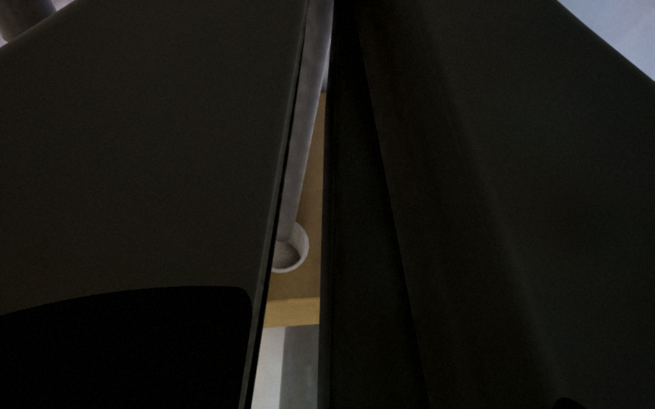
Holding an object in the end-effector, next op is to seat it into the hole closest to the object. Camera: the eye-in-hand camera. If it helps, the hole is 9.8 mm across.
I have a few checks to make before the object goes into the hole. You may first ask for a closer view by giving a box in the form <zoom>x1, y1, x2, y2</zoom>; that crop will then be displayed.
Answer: <zoom>220, 150, 370, 300</zoom>
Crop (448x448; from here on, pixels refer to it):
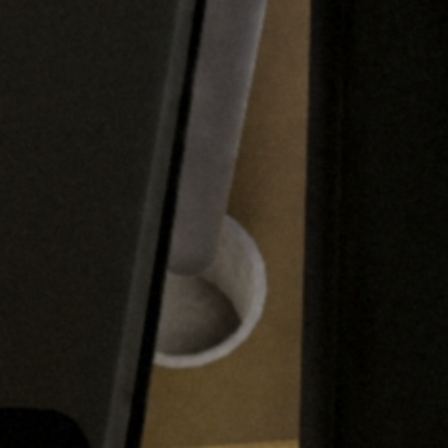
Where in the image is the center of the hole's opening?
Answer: (178, 282)
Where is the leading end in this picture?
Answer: (185, 244)
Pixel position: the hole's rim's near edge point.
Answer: (170, 356)
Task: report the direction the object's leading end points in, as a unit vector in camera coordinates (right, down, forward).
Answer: [-0.11, 0.40, 0.91]
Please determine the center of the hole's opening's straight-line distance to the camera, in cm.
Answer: 13.7 cm
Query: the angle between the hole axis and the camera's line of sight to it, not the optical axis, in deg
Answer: 19
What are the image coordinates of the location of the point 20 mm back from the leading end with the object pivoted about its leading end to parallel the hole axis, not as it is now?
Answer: (198, 119)
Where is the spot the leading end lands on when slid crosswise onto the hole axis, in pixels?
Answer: (178, 278)
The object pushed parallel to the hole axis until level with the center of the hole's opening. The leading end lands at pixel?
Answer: (184, 249)
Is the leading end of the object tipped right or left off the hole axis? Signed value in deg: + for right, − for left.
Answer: -1
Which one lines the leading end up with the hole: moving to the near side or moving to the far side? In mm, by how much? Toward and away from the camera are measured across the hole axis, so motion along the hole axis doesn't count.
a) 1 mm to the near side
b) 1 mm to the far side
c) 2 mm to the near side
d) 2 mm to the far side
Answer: c
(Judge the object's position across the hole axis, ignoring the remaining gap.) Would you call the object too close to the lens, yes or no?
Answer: No
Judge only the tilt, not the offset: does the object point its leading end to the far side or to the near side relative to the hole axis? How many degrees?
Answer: 1° to the near side
